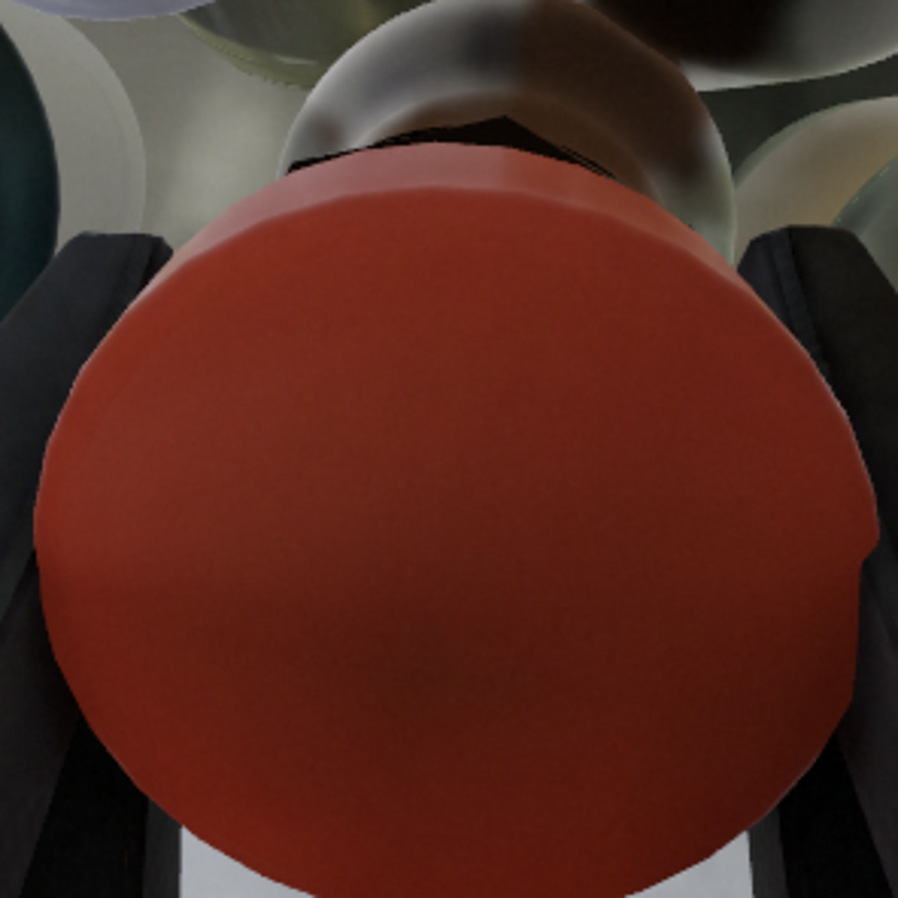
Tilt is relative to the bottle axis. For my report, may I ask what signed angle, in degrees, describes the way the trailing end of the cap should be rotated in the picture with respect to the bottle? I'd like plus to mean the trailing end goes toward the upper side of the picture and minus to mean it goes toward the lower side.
+7°
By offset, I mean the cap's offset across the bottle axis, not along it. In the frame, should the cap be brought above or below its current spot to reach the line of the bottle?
Above
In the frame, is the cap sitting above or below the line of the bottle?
Below
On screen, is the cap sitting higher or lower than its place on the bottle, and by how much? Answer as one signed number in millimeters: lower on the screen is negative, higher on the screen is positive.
-3.2 mm
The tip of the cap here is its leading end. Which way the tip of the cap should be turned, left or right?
It should be turned to the right.
